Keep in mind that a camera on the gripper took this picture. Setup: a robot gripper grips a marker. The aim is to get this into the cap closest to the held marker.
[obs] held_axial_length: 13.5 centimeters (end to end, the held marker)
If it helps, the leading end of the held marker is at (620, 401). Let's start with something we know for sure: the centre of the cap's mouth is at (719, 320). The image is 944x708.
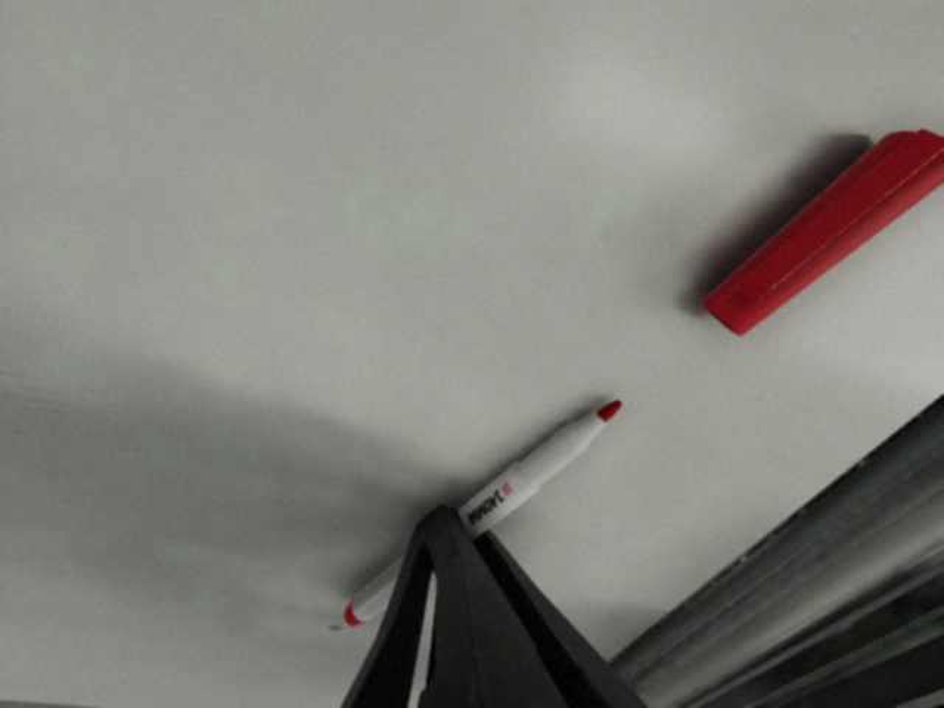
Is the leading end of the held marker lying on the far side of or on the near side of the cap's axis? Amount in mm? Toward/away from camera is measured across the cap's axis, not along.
Unclear from this view: probably between 0 mm and 23 mm to the far side. A closer look or another angle would help.
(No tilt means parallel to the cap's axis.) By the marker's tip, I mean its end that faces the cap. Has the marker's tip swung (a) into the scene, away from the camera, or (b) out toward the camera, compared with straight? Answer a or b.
a
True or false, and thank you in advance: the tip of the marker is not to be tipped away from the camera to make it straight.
True
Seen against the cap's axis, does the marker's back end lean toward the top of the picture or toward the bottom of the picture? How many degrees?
1° up
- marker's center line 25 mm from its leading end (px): (552, 456)
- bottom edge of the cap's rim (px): (737, 335)
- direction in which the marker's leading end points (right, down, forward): [0.64, -0.68, -0.37]
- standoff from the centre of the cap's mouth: 29 mm
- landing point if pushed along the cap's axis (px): (718, 320)
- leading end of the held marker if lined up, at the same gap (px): (618, 404)
